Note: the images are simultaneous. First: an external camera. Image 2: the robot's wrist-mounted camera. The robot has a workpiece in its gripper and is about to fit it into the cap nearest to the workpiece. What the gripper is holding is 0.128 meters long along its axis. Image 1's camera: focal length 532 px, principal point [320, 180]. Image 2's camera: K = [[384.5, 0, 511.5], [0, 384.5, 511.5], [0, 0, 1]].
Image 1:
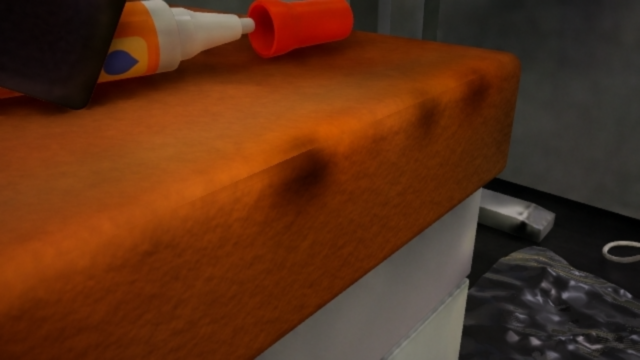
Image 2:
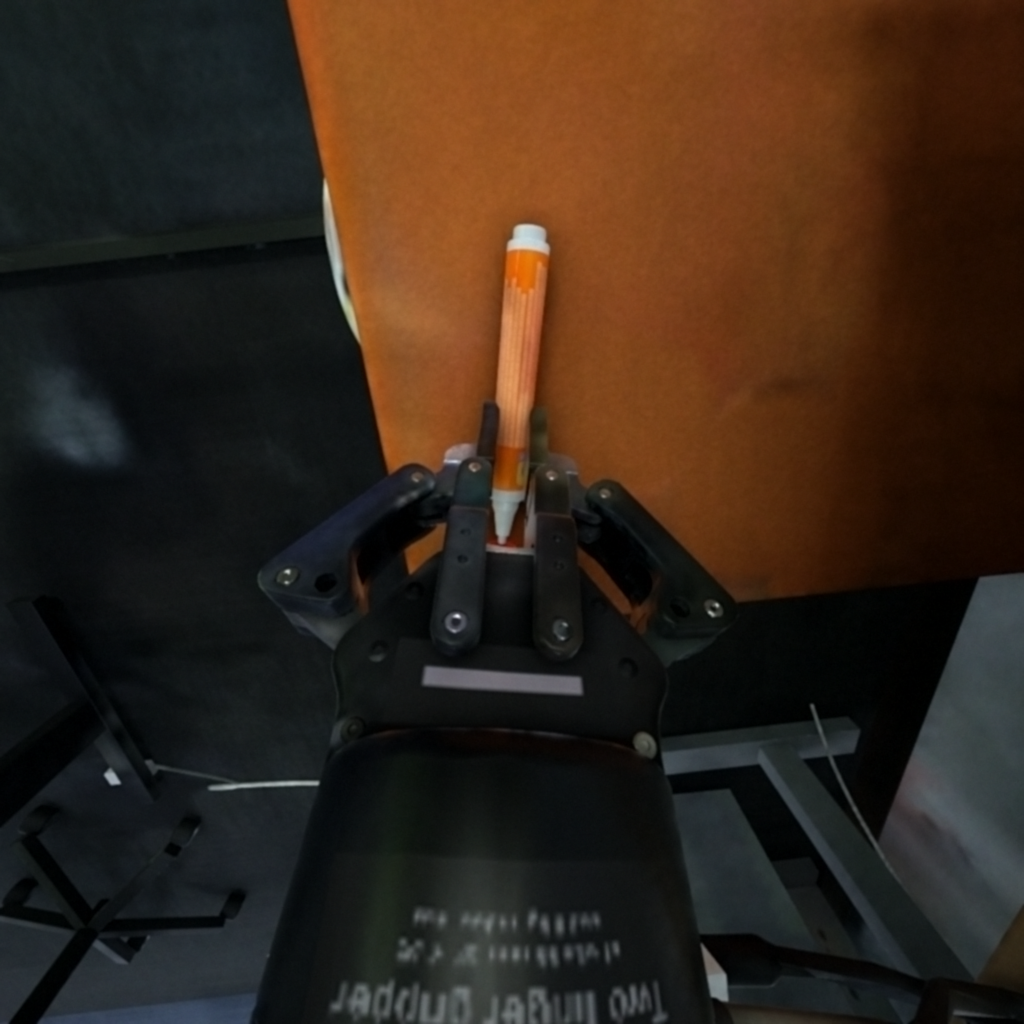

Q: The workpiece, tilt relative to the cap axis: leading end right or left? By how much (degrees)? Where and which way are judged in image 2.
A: 0°

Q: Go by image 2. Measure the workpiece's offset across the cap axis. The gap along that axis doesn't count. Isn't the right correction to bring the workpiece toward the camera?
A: No

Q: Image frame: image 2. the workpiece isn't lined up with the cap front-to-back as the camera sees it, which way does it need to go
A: back, away from the camera

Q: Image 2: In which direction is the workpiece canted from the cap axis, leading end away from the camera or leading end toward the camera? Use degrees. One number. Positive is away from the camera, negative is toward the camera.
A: 0
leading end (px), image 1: [253, 24]
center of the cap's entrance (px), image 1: [261, 29]
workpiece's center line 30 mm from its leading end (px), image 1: [140, 38]
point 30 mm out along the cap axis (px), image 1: [151, 44]
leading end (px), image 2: [501, 543]
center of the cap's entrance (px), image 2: [501, 546]
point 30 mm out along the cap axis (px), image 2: [507, 488]
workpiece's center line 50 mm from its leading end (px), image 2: [511, 440]
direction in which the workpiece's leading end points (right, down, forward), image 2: [-0.09, 0.93, 0.35]
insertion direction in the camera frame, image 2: [-0.10, 0.93, 0.34]
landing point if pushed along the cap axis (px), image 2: [501, 548]
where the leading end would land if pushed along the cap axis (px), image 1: [261, 23]
